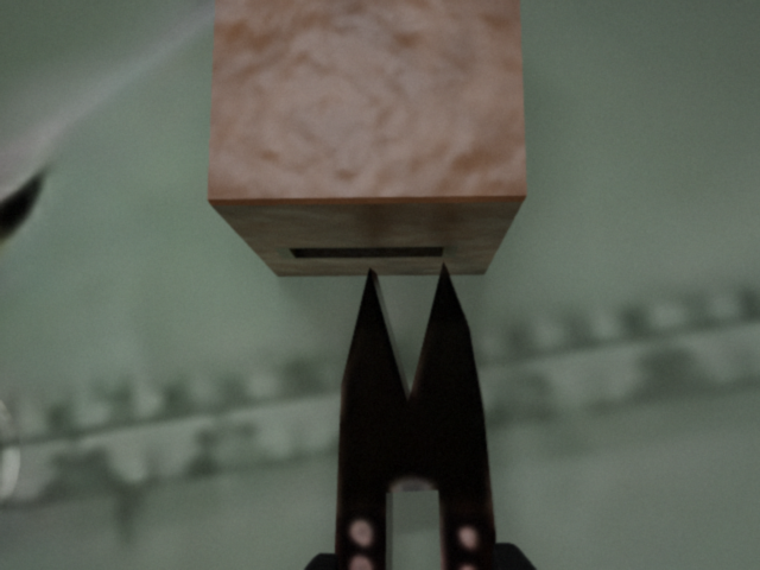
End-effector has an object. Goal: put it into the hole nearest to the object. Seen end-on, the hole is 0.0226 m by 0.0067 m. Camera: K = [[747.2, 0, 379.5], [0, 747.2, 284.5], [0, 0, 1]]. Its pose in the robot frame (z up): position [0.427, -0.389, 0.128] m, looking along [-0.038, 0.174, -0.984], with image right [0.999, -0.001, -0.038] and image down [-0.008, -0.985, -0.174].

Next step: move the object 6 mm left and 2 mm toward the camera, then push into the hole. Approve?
No. Turn the object 8° clockwise, as seen from its tail end. Then make that move, and slide it straight in.

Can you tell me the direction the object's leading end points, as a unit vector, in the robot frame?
[-0.01, 1.00, 0.03]

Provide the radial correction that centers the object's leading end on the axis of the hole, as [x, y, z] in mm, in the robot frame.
[-6.3, 0.0, 2.7]

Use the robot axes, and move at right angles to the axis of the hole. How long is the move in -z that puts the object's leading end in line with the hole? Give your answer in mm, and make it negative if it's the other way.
-3

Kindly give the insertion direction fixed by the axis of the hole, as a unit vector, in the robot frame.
[0.00, 1.00, 0.00]
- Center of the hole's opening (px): (367, 252)
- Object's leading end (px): (409, 266)
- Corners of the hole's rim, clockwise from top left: (288, 248), (443, 246), (441, 256), (295, 258)
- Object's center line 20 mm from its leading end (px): (411, 399)
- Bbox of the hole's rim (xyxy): [288, 246, 443, 258]
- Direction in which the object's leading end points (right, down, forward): [-0.01, -0.99, 0.15]
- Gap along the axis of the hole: 2 mm
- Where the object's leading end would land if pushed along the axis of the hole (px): (409, 256)
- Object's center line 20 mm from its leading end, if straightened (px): (410, 399)
